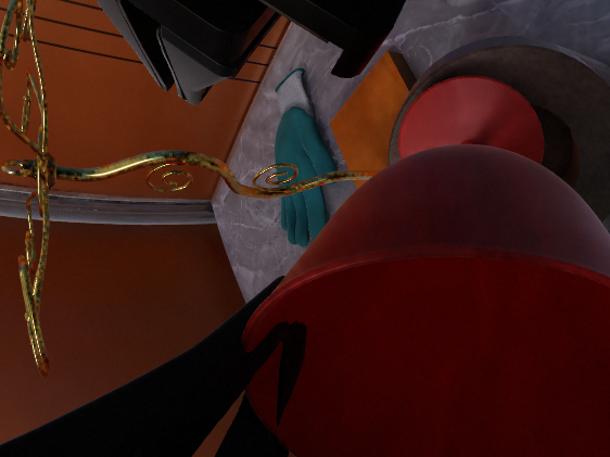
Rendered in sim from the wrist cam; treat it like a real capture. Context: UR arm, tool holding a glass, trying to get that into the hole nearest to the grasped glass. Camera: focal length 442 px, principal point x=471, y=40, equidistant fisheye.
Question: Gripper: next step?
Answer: Swing the glass's tail end 5° away from the camera, pivoting on its leading end. Shift the glass 21.0 mm right and 21.7 mm away from the camera. Then push it straight in.
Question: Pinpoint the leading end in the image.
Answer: x=471, y=147
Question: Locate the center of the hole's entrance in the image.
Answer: x=512, y=168
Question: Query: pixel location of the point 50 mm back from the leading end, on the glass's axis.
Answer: x=469, y=185
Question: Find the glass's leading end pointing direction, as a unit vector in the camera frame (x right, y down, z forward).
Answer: [0.01, -0.08, 1.00]
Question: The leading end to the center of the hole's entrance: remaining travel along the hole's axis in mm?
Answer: 14.8 mm
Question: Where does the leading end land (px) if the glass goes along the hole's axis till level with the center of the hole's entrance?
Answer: x=471, y=136
